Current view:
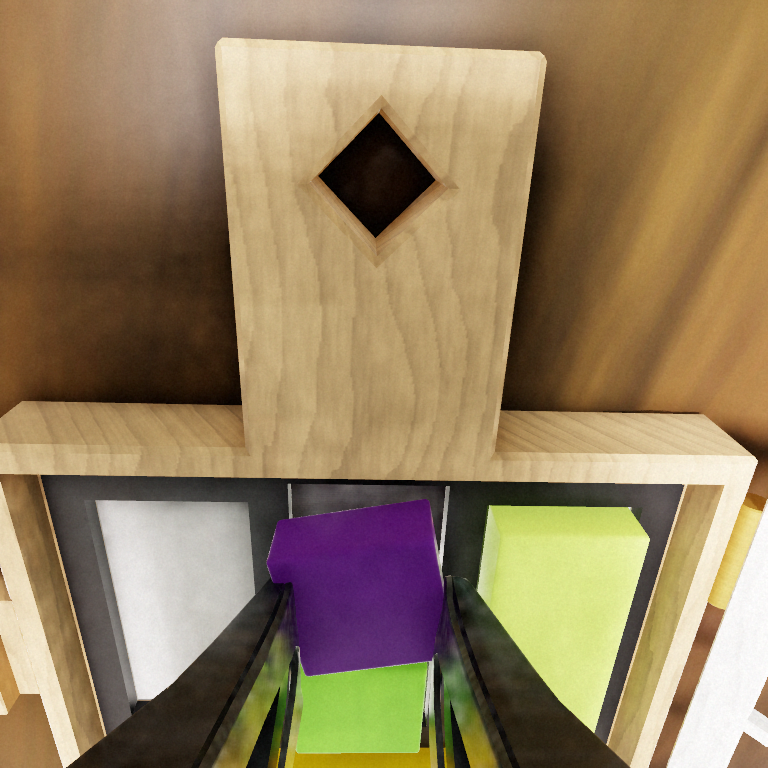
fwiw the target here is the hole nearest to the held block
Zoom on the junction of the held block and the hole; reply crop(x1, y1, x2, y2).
crop(180, 420, 500, 740)
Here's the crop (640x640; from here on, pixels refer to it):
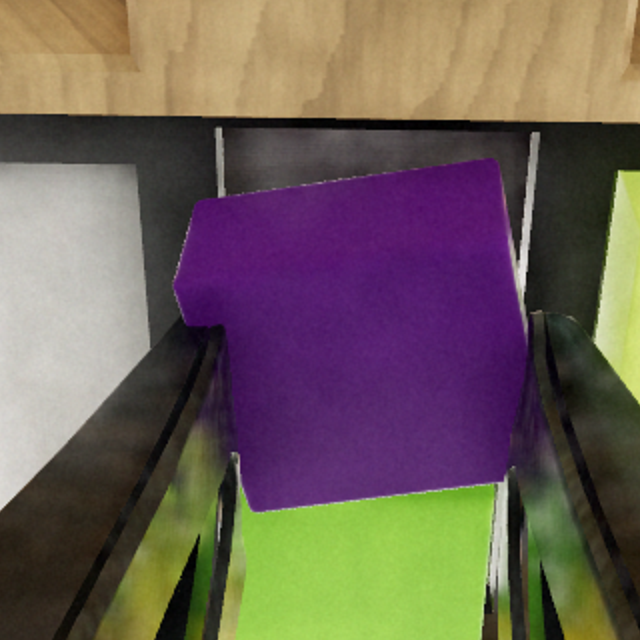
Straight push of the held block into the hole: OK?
Not yet. Twist the held block 12.1 degrees clockwise, as seen from its rear end. Then push it straight in.
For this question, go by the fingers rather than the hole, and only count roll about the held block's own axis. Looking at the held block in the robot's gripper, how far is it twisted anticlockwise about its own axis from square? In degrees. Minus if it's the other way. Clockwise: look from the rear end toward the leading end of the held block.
12.3
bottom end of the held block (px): [373, 293]
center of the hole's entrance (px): [374, 258]
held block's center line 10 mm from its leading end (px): [369, 377]
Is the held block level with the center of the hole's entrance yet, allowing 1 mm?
no
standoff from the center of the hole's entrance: 4.8 mm
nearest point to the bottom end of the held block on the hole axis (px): [374, 293]
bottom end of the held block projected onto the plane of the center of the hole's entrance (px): [373, 258]
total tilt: 1.7 degrees
